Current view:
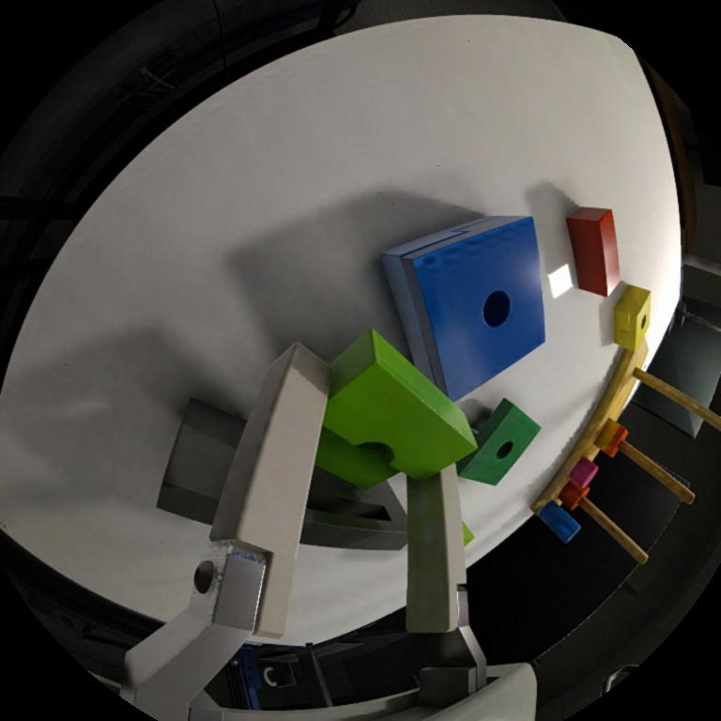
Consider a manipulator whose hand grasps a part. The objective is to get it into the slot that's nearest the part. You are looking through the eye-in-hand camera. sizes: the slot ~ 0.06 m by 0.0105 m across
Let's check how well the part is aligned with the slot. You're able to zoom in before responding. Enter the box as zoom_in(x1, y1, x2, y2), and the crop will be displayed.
zoom_in(150, 270, 470, 590)
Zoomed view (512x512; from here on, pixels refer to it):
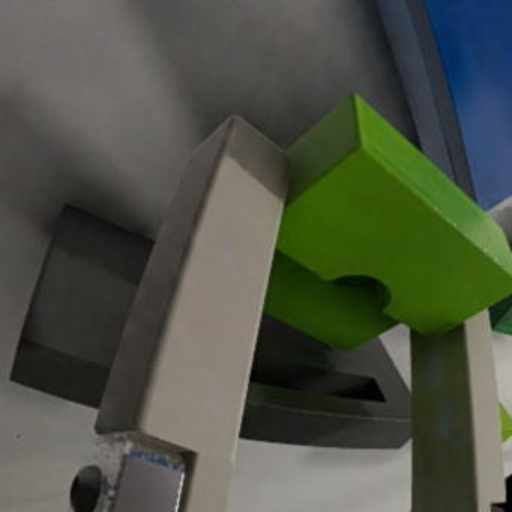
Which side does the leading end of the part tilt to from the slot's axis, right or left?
Left
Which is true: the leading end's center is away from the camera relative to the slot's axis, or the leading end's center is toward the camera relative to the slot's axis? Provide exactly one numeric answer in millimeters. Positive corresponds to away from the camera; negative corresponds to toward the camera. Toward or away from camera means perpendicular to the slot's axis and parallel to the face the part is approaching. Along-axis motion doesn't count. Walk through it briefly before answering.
Leading end at (273, 302), slot at (300, 377)
Gap along the axis ≈ 8.3 mm
Pushed straight in, it lands at (259, 322)
Its miss has a component of 20.4 px away from the camera
Scale that way ≈ 1.97 px/mm
Offset = 20.4 / 1.97 = 10.4 mm
Answer: +10.4
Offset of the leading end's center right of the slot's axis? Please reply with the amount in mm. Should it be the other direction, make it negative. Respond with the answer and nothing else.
-18.4
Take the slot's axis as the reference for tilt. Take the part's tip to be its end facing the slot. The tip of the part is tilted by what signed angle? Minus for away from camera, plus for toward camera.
-11°
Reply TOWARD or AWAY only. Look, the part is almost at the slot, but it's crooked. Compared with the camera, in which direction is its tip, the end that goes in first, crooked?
AWAY
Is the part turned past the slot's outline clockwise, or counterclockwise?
clockwise
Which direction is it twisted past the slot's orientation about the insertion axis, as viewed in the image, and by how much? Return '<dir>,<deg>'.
clockwise,6
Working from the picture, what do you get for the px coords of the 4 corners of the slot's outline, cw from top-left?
(195, 338), (374, 377), (387, 402), (199, 370)
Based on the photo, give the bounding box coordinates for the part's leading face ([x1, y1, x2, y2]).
[181, 238, 347, 353]
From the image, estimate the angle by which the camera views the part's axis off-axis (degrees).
50
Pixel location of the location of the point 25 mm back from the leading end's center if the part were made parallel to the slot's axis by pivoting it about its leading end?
(319, 235)
